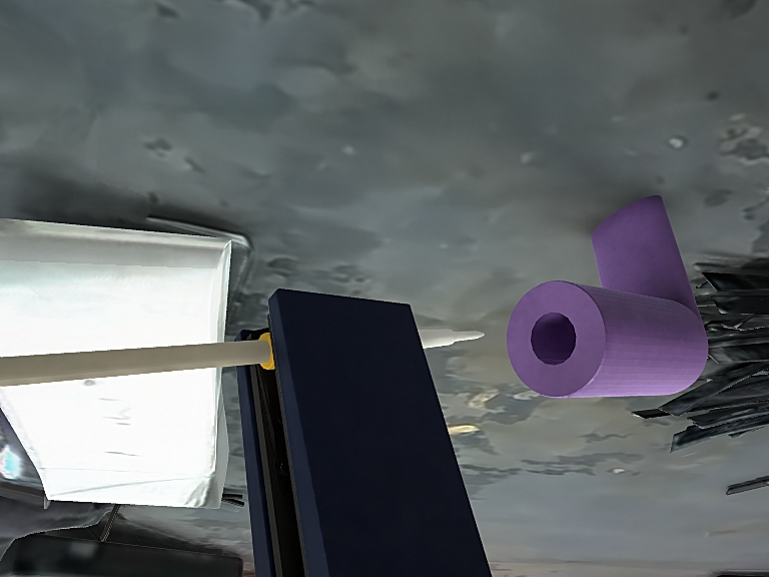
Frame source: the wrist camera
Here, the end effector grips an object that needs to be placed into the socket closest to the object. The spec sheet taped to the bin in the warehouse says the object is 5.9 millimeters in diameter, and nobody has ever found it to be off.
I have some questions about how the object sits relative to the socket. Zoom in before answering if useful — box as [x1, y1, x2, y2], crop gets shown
[390, 220, 630, 460]
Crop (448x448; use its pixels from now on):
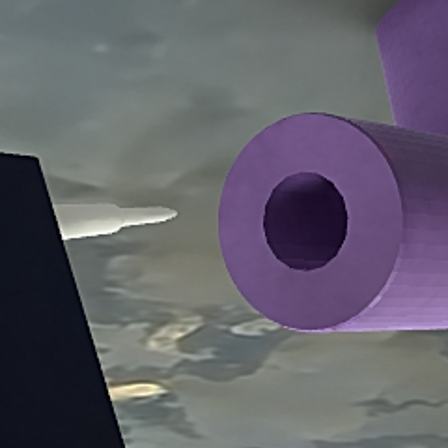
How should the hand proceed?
Tilt the object's back end 6° up in the image and 3° toward the camera, pivoting on its leading end. Shift the object 4.9 mm toward the camera. Then guide it straight in.
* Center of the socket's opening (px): [304, 221]
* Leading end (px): [174, 213]
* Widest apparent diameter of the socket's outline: 99 px
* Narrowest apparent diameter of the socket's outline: 84 px
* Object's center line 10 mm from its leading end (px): [112, 218]
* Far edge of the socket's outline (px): [263, 218]
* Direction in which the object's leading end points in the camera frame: [0.78, -0.01, 0.63]
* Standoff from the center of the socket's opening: 18.3 mm
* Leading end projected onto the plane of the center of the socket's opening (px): [270, 220]
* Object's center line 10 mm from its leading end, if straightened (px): [115, 208]
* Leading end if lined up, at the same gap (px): [209, 213]
